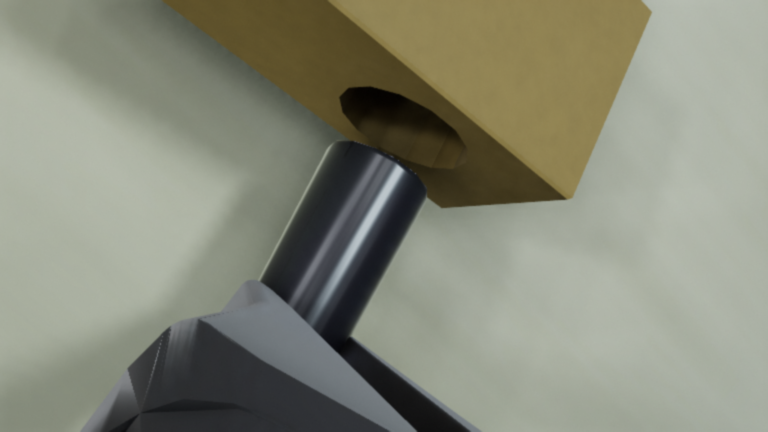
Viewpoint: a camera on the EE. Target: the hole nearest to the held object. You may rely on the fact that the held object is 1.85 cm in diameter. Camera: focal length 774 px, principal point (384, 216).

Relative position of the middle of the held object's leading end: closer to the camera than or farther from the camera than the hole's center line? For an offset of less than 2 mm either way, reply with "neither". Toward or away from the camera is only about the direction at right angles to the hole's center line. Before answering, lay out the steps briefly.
Leading end at (379, 170), hole at (402, 129)
Gap along the axis ≈ 6.0 mm
Pushed straight in, it lands at (394, 141)
Its miss has a component of 13.7 px farther from the camera
Scale that way ≈ 2.35 px/mm
Offset = 13.7 / 2.35 = 5.8 mm
Final answer: Farther

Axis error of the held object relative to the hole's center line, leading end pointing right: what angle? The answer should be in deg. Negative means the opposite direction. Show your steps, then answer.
Leading end at (379, 170)
20 mm back along its center line: (322, 275)
If it were straight, that would be at (324, 276)
The difference has a component of 1.6 px left
At about 6.31 px/mm, that's 1.6 / 6.31 = 0.3 mm
Its tail end leans asin(0.3 / 20) = 1° that way, so its leading end points right
Final answer: +1

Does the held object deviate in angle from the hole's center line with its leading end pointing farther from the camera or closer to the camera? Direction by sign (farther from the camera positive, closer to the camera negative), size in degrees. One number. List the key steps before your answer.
If it were straight, the held object would be seen about 70° from end-on
It's seen about 71° from end-on
Its tail end leans 71 - 70 = 1° farther from the camera, so its leading end points closer to the camera
Final answer: -1
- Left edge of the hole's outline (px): (339, 96)
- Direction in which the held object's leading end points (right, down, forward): [0.45, -0.85, 0.28]
